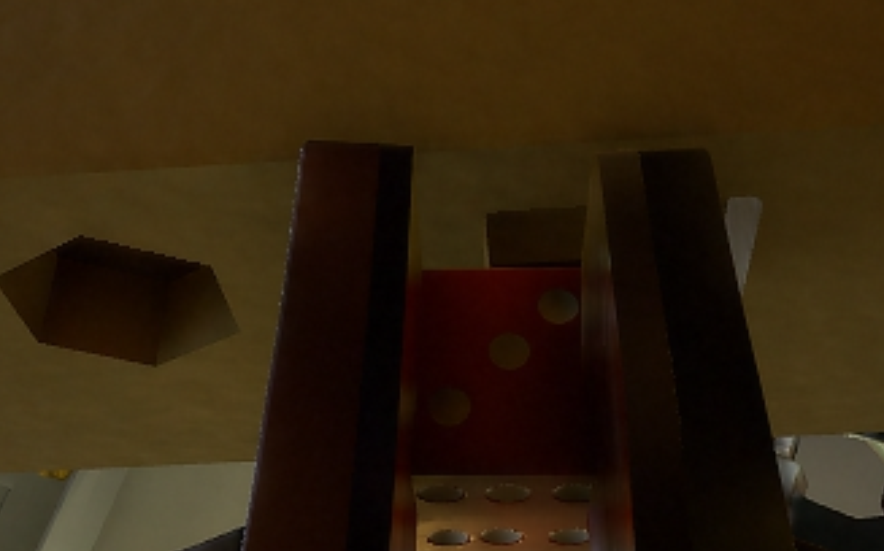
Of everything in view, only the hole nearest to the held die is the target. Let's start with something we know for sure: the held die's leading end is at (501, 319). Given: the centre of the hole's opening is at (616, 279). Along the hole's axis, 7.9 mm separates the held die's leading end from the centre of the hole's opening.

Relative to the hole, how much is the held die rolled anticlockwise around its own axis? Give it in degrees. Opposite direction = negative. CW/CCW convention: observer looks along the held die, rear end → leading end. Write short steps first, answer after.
Across its leading end, its midline runs from (394, 319) to (608, 318)
Matched to the hole, that would run from (395, 321) to (608, 316)
So it's rolled about 2° clockwise
Final answer: -2
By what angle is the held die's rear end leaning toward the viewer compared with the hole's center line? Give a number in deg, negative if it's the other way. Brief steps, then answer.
If it were straight, the held die would be seen about 59° from end-on
It's seen about 59° from end-on
Its rear end leans 59 - 59 = 0°
Final answer: 0
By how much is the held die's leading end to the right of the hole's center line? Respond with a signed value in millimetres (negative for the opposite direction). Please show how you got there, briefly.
Leading end at (501, 319), hole at (616, 279)
Gap along the axis ≈ 7.9 mm
Pushed straight in, it lands at (498, 226)
Its miss has a component of 113.9 px to the left
Scale that way ≈ 13.2 px/mm
Offset = 113.9 / 13.2 = 8.6 mm
Final answer: -8.6
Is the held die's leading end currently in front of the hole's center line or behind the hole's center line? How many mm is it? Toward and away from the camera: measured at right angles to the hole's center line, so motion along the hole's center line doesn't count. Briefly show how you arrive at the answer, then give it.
Leading end at (501, 319), hole at (616, 279)
Gap along the axis ≈ 7.9 mm
Pushed straight in, it lands at (498, 226)
Its miss has a component of 60.6 px toward the viewer
Scale that way ≈ 7.39 px/mm
Offset = 60.6 / 7.39 = 8.2 mm
Final answer: In front, 8.2 mm
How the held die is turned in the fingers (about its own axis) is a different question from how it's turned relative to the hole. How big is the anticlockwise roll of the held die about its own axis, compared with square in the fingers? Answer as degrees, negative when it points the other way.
+2
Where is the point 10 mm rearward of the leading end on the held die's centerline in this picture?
(501, 452)
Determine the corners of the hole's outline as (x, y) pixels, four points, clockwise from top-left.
(474, 212), (763, 195), (737, 336), (492, 349)
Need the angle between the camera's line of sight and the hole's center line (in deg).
57 deg
